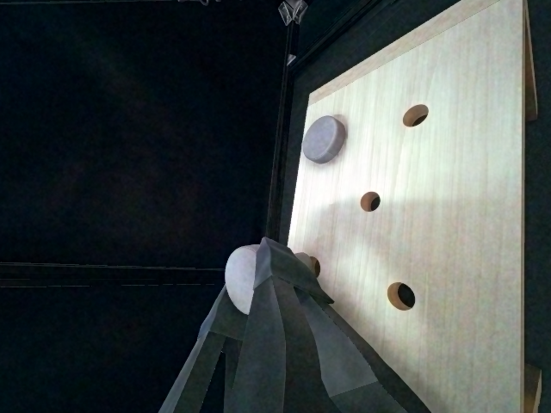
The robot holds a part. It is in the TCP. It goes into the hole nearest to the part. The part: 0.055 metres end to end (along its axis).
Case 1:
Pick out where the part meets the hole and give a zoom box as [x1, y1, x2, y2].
[270, 210, 370, 310]
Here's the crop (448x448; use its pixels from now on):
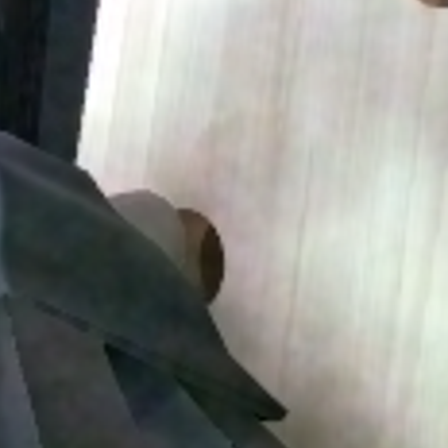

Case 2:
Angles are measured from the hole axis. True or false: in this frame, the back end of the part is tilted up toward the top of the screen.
False

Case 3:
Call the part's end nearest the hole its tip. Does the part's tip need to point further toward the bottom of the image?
Yes

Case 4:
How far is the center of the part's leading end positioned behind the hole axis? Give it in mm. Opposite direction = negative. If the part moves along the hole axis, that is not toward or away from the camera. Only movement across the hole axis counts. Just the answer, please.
1.9

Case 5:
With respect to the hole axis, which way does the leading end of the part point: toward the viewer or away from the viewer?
away

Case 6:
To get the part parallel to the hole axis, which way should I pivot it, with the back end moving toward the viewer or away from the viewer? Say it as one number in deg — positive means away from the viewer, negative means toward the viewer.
13

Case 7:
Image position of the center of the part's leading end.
(147, 236)

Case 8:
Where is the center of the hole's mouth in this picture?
(185, 260)

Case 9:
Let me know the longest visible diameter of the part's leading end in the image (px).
96 px

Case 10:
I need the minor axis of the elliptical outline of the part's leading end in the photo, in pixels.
76 px

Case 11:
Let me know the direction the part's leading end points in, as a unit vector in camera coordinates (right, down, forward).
[0.64, 0.05, 0.77]

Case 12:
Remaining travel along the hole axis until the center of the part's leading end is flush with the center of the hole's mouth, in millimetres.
6.6 mm

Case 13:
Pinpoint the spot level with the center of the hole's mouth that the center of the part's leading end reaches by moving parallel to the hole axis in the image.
(176, 237)

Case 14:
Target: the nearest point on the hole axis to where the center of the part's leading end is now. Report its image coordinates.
(155, 259)
